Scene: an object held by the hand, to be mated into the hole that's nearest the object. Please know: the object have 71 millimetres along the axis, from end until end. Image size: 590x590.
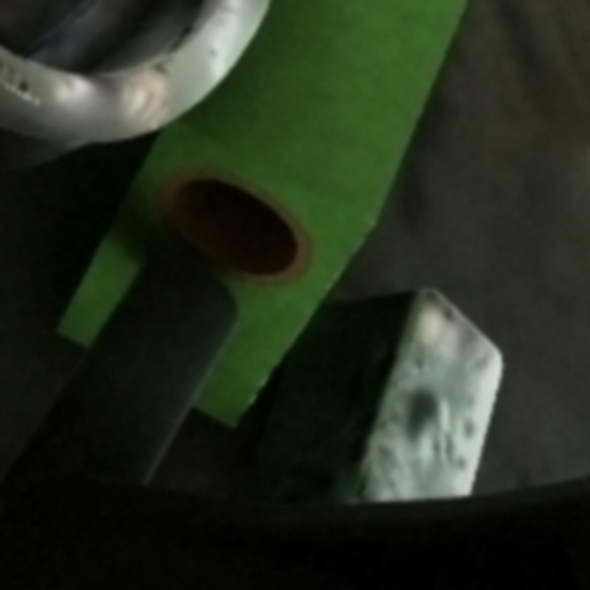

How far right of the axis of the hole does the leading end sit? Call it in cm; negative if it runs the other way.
-0.08
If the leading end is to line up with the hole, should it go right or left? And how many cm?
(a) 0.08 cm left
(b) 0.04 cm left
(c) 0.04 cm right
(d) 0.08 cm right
d
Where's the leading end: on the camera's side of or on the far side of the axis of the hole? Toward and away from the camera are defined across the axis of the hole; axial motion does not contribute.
far side
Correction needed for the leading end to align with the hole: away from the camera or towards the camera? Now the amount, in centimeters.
towards, 0.93 cm
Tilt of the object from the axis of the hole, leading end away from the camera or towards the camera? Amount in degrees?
towards, 4°
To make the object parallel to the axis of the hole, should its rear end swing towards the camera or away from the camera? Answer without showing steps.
towards
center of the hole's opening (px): (232, 228)
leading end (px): (196, 284)
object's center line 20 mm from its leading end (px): (105, 434)
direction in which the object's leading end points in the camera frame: [0.45, -0.61, 0.66]
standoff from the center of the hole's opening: 0.13 cm
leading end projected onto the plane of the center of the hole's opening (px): (200, 275)
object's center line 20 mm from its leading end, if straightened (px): (122, 434)
